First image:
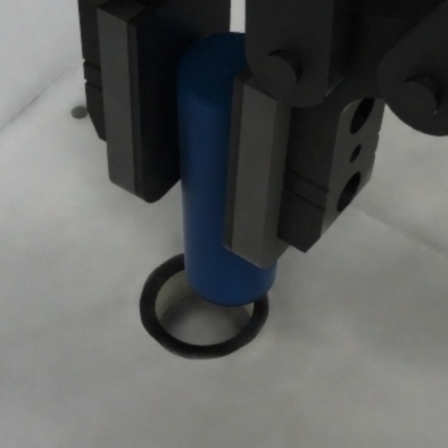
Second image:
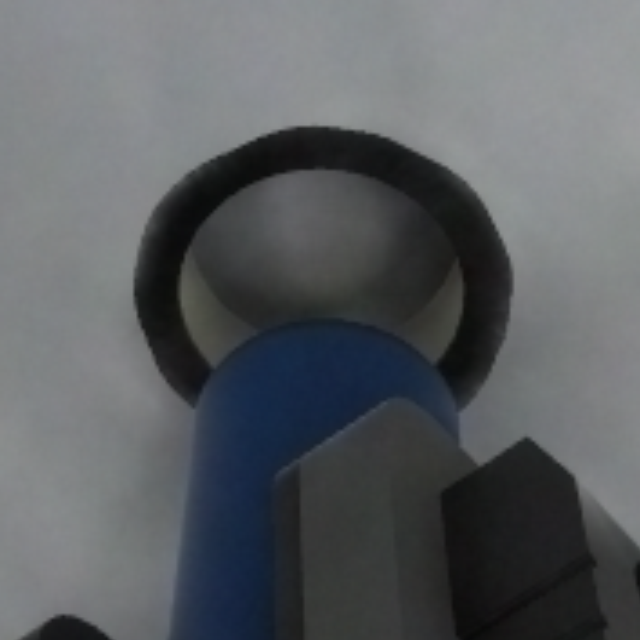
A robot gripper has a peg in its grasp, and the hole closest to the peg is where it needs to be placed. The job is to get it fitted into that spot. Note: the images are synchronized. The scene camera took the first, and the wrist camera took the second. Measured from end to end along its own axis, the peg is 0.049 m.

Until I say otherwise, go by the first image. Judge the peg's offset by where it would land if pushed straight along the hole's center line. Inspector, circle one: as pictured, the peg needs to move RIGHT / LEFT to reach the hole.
Left

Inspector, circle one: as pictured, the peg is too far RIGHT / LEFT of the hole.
Right

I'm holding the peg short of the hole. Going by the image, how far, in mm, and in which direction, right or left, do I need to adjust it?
4.7 mm, left

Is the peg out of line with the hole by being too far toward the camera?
No
